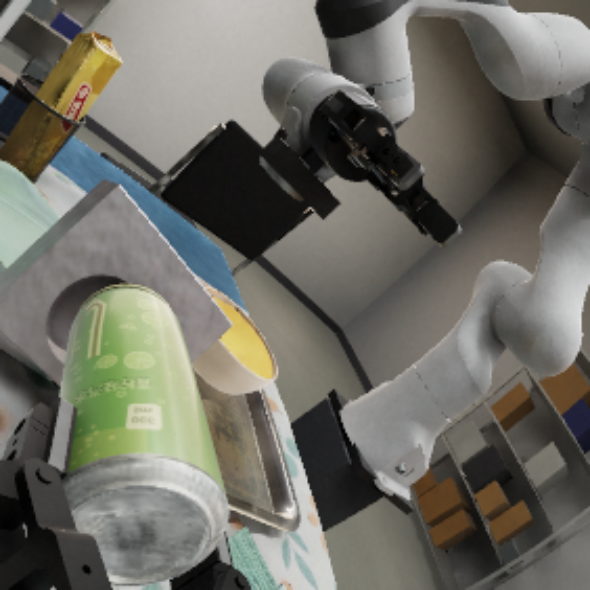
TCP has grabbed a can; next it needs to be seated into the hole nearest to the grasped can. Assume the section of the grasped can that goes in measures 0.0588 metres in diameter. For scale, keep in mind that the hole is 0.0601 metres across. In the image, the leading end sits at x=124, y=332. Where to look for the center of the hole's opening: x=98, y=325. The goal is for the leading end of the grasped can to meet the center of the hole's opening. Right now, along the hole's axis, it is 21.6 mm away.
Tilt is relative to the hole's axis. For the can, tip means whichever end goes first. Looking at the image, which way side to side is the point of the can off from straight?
Right
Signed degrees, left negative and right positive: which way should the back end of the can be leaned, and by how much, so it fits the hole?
+14.1°
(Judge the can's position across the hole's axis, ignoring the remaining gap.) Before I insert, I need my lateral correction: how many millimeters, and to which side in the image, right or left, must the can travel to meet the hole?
9.7 mm, left
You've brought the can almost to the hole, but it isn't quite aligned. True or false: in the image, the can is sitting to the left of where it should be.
False
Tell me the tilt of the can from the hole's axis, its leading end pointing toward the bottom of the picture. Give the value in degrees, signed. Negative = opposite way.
-3.4
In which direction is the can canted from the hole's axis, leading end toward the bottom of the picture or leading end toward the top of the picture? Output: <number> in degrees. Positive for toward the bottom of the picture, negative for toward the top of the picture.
-3.4
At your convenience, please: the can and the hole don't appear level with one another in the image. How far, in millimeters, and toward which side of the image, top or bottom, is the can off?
Toward the top, 3.7 mm
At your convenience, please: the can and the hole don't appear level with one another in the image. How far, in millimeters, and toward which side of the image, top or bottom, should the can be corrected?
Toward the bottom, 3.7 mm
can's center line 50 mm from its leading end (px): x=127, y=380
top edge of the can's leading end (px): x=127, y=283
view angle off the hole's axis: 24.9 degrees
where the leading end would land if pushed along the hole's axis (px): x=114, y=318
